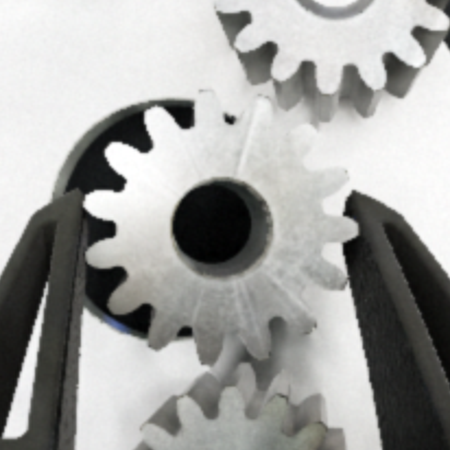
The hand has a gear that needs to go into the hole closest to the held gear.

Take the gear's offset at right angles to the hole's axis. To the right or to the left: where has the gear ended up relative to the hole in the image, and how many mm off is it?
To the right, 11.3 mm

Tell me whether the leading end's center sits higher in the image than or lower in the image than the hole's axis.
Lower

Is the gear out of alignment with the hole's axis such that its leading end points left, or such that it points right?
Left

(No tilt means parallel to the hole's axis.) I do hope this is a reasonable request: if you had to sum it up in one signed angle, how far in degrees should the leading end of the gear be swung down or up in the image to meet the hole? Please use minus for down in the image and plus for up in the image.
-4°

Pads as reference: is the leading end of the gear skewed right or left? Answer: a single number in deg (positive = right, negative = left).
0
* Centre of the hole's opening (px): [164, 219]
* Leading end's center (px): [211, 224]
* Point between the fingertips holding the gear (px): [216, 204]
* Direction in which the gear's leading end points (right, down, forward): [0.00, -0.19, 0.98]
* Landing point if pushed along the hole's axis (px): [219, 226]
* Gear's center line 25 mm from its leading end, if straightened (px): [188, 217]
